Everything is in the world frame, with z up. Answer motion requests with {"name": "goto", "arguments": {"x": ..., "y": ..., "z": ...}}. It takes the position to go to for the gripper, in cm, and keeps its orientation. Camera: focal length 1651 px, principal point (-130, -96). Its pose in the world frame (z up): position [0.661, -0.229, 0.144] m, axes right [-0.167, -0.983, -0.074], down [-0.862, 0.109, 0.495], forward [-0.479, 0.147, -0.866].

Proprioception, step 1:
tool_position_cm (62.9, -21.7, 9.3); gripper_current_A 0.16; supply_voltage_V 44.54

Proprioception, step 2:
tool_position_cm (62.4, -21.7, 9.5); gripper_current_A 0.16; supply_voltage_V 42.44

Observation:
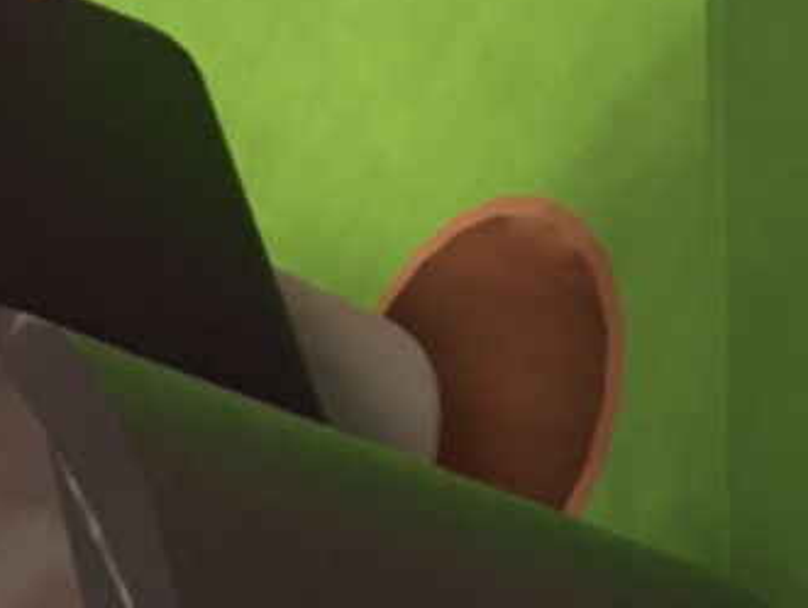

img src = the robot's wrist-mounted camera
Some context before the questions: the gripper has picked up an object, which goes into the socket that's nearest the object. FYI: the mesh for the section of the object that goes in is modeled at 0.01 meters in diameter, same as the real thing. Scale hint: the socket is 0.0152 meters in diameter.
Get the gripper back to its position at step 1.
{"name": "goto", "arguments": {"x": 62.9, "y": -21.7, "z": 9.3}}

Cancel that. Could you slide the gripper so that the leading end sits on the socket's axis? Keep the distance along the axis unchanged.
{"name": "goto", "arguments": {"x": 62.6, "y": -21.9, "z": 9.3}}
